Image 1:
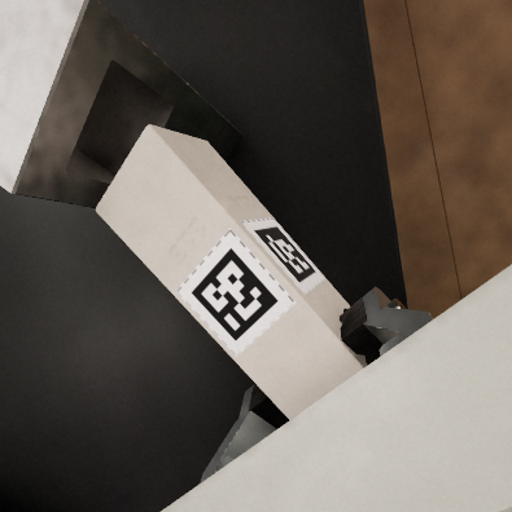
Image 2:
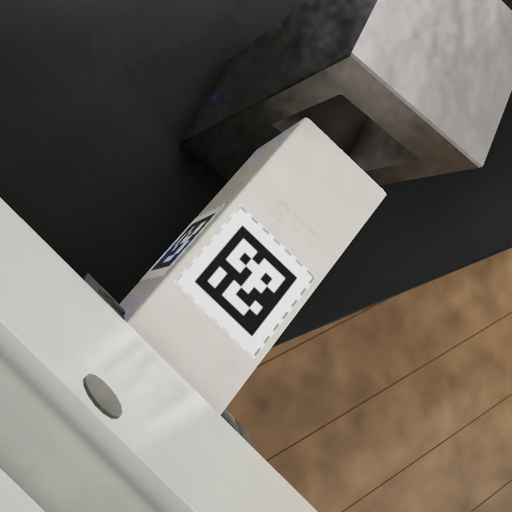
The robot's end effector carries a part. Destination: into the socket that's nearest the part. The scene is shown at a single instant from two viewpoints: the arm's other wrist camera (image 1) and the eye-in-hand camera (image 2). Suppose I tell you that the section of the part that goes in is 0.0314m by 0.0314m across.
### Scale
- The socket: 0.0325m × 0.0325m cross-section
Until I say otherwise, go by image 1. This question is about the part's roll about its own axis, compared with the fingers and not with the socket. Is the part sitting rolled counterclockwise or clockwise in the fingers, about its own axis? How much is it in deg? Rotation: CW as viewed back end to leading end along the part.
counterclockwise, 1°
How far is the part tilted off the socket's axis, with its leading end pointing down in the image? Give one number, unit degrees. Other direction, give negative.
-12
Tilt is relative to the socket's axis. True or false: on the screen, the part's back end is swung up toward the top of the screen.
False
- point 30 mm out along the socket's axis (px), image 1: (200, 193)
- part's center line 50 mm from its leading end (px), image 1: (260, 292)
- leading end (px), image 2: (316, 169)
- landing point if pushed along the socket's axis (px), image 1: (117, 145)
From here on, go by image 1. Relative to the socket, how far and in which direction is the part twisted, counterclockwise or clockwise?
It's twisted 9° counterclockwise.
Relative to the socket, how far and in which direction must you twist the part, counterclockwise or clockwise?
Twist it 9° clockwise.
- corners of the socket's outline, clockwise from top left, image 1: (111, 58), (174, 105), (133, 190), (64, 171)
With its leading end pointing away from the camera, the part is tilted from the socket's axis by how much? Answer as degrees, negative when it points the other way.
-4
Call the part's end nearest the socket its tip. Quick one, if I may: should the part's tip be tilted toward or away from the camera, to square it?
Away
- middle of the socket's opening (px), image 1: (124, 135)
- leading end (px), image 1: (153, 172)
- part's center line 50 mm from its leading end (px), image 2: (216, 289)
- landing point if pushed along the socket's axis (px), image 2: (333, 133)
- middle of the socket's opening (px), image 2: (339, 140)
